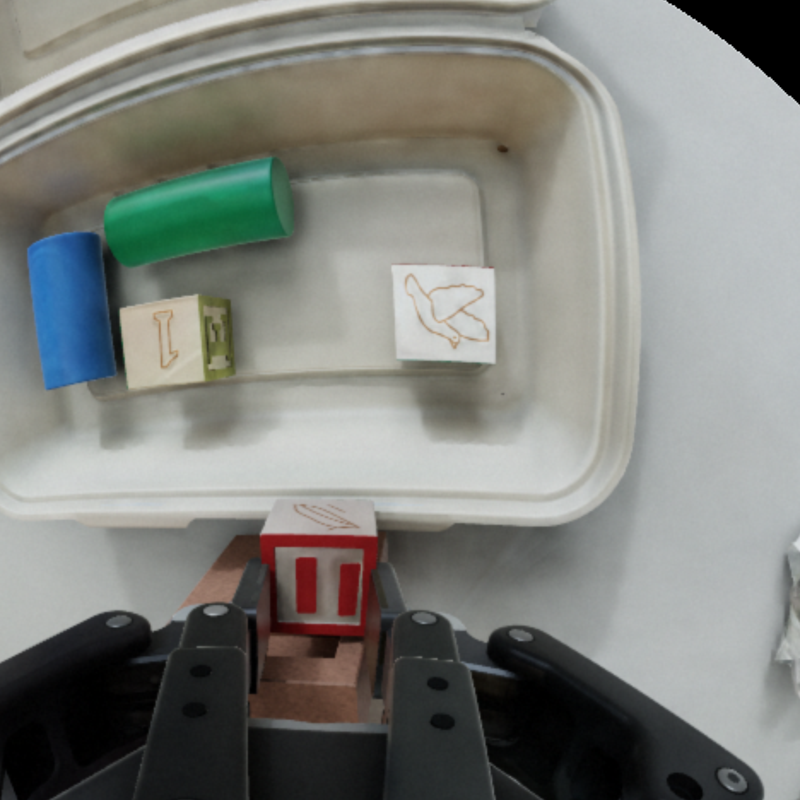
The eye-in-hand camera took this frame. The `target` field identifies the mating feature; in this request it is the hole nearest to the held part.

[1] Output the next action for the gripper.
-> Swing the held part's tail end 6 degrees left, pivoting on its leading end. Roll it 8 degrees clockwise, as seen from its tail end. Move the held part 0.011 m left. Then guide it straight in.
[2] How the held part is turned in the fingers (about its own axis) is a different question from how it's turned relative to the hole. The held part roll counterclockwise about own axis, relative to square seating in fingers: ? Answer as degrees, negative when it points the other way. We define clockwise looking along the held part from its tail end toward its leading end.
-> -3
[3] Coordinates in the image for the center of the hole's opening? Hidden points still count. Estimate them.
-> [288, 621]
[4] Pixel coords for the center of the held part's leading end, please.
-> [321, 608]
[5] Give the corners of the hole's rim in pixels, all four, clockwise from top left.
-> [252, 593], [352, 593], [334, 658], [216, 653]
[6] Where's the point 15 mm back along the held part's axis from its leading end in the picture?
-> [321, 563]
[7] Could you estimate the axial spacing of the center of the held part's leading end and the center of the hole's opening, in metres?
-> 0.004
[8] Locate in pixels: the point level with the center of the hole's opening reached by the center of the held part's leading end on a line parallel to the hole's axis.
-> [323, 618]
